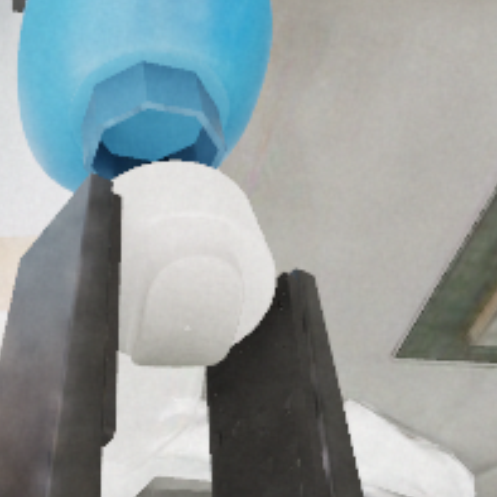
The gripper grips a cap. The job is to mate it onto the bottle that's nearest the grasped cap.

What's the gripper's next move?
Swing the cap's rear end 3° left and 10° farther from the camera, pivoting on its leading end. Shift the cap 5.7 mm closer to the camera. Then slide it straight on.
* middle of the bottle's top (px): (154,158)
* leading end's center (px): (166,236)
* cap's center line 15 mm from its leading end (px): (178,289)
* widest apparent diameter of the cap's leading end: 176 px
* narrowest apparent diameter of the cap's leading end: 140 px
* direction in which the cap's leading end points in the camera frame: [-0.07, -0.58, 0.81]
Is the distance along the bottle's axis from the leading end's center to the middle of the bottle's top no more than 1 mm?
no
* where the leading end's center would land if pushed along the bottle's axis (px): (159,180)
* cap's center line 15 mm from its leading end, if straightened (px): (174,301)
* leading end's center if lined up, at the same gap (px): (161,214)
